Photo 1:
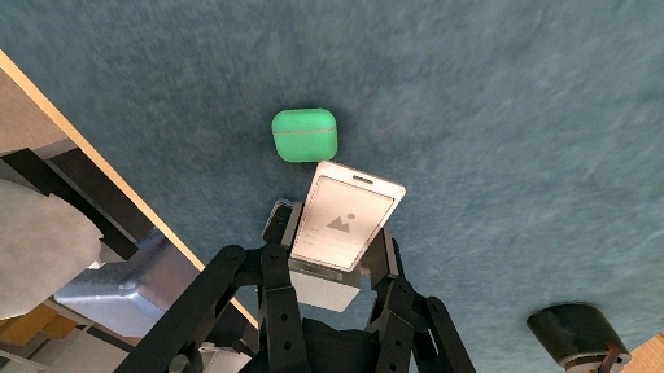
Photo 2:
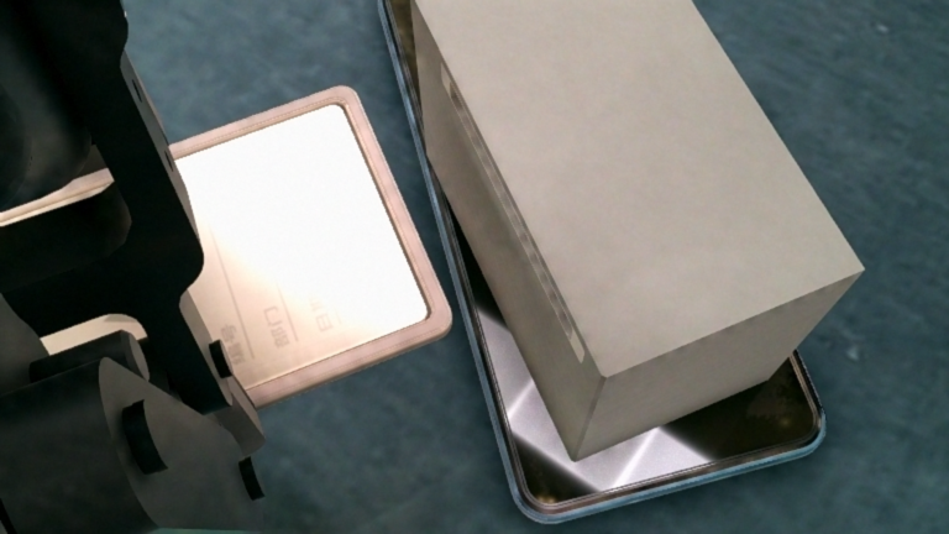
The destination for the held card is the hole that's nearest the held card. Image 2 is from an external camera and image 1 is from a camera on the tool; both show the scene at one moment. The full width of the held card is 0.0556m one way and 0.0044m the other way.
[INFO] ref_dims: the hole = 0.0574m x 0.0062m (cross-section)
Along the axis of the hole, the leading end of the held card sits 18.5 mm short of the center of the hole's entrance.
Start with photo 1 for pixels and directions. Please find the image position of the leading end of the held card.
[319, 262]
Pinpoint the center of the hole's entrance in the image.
[307, 267]
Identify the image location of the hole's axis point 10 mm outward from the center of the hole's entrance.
[310, 261]
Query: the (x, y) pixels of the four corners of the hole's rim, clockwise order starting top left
[277, 256], [337, 272], [337, 279], [275, 262]
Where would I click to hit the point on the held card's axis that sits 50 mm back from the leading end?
[339, 222]
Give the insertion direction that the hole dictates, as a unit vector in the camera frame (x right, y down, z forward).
[-0.31, 0.76, 0.57]
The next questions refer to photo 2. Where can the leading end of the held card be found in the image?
[402, 199]
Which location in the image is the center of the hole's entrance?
[507, 204]
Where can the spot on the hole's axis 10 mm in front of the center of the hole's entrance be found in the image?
[458, 223]
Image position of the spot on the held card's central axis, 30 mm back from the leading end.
[248, 257]
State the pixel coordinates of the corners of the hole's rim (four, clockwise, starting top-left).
[449, 79], [573, 329], [570, 341], [450, 97]
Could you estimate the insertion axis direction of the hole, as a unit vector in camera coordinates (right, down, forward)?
[0.92, -0.36, 0.15]
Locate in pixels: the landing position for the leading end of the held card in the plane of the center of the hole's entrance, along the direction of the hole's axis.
[493, 165]
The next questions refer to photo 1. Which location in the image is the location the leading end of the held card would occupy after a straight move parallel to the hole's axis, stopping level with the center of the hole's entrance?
[314, 273]
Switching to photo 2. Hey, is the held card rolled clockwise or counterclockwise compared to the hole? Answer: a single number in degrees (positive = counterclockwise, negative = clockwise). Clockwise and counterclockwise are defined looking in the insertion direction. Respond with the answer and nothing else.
1
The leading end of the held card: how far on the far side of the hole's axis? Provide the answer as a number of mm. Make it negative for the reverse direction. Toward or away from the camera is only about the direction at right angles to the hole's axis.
-0.4
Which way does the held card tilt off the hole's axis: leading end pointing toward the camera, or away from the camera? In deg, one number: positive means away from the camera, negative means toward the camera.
-1
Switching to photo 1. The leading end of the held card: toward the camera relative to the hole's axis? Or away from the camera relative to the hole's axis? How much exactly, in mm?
toward, 2.2 mm
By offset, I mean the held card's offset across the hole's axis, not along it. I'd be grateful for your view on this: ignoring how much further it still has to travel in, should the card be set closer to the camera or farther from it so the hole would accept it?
farther
